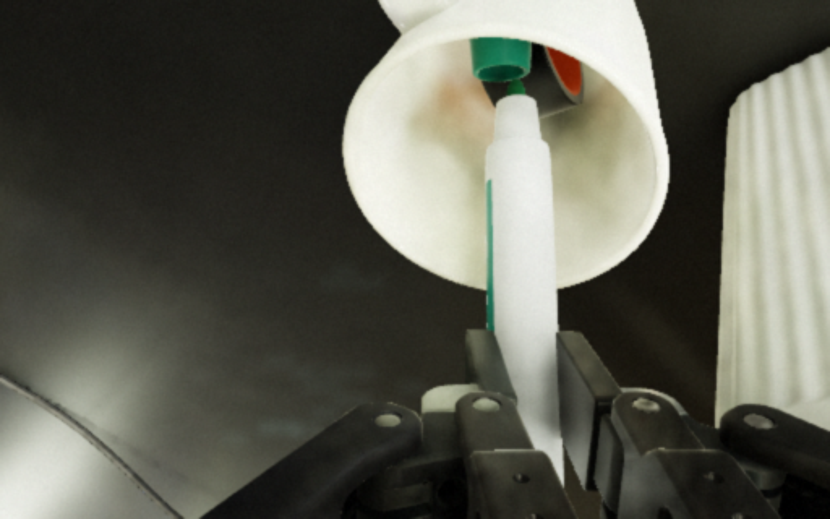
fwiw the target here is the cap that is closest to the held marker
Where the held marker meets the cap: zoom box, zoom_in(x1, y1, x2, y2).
zoom_in(430, 20, 630, 220)
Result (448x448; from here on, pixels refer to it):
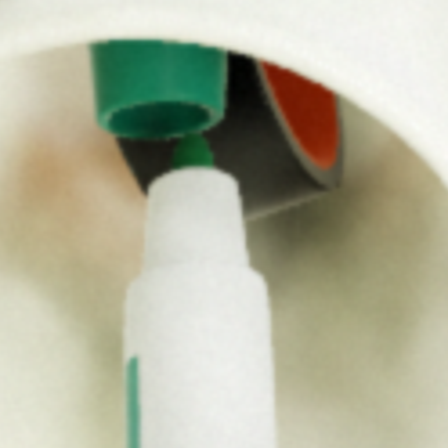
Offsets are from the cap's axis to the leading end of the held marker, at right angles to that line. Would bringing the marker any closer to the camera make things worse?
Yes
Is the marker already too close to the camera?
Yes
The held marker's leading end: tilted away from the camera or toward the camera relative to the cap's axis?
away
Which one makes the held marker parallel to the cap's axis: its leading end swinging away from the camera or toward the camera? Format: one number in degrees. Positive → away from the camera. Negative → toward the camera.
-12
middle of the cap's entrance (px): [159, 119]
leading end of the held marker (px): [191, 138]
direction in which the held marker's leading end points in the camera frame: [0.02, -0.96, 0.27]
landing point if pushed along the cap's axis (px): [191, 110]
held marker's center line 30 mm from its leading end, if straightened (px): [191, 372]
